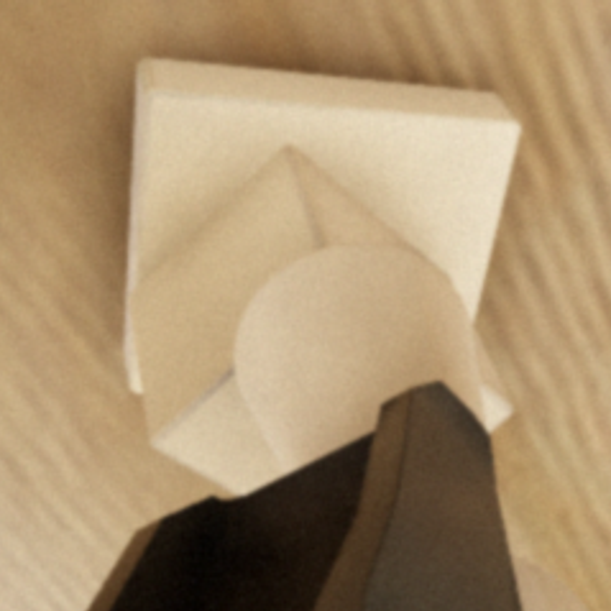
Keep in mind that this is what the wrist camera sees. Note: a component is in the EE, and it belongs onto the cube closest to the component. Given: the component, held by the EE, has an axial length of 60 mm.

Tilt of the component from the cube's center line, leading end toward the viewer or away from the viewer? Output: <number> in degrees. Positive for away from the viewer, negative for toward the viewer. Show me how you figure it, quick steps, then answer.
Leading end at [355, 350]
10 mm back along its center line: [372, 401]
If it were straight, that would be at [376, 410]
The difference has a component of 9.5 px toward the viewer
At about 7.94 px/mm, that's 9.5 / 7.94 = 1.2 mm
Its back end leans asin(1.2 / 10) = 7° that way, so its leading end points away from the viewer
Answer: 7

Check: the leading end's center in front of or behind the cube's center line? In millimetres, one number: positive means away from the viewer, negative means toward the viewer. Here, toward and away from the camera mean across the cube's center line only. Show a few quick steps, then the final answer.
Leading end at [355, 350], cube at [341, 430]
Gap along the axis ≈ 6.6 mm
Pushed straight on, it lands at [342, 314]
Its miss has a component of 109.7 px toward the viewer
Scale that way ≈ 7.16 px/mm
Offset = 109.7 / 7.16 = 15.3 mm
Answer: -15.3

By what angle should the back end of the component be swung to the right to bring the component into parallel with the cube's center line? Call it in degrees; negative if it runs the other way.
1

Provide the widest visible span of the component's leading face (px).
239 px

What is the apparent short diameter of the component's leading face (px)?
205 px

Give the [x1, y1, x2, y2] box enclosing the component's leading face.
[234, 241, 470, 449]

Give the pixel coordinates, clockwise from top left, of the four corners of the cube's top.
[145, 448], [336, 270], [518, 413], [345, 561]

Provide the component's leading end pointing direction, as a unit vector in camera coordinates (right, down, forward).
[-0.28, -0.55, 0.78]

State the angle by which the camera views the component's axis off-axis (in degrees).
31 deg

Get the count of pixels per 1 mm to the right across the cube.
8.9

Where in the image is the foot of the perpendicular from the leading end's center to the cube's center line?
[352, 467]
